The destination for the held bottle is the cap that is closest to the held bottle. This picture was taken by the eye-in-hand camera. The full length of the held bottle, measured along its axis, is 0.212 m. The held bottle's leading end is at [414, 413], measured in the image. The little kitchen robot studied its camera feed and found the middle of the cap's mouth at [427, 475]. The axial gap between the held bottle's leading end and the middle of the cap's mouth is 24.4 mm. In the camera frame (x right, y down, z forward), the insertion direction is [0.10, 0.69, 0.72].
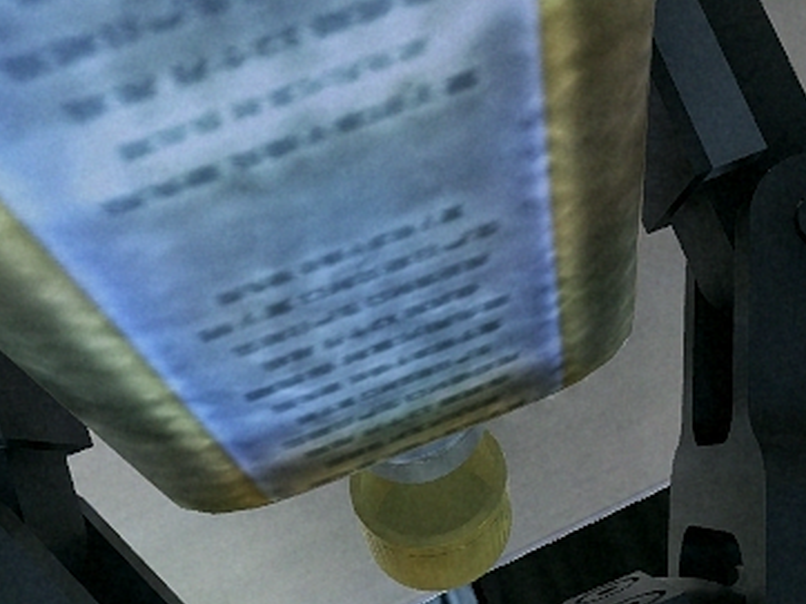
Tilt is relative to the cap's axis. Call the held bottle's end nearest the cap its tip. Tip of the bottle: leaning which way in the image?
Right
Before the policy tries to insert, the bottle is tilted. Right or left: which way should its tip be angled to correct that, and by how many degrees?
Left, 4 degrees
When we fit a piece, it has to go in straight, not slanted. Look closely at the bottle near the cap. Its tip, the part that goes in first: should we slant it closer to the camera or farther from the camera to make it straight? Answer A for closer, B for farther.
A
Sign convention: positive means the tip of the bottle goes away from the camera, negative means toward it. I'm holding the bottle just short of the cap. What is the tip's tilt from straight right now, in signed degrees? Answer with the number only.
12
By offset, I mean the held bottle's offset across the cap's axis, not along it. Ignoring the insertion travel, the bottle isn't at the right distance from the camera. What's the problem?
It's too close to the camera.
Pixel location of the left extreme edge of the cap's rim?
[361, 491]
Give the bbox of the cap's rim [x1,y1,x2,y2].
[361, 418, 494, 536]
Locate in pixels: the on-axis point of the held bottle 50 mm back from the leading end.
[358, 272]
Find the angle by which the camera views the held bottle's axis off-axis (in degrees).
24°
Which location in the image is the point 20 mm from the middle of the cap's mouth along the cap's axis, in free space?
[413, 415]
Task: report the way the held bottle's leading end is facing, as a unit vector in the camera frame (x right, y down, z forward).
[0.11, 0.51, 0.85]
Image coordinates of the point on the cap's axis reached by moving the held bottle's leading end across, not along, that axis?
[410, 400]
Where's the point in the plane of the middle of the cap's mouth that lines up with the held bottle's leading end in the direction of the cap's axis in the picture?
[431, 487]
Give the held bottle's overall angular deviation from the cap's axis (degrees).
13°
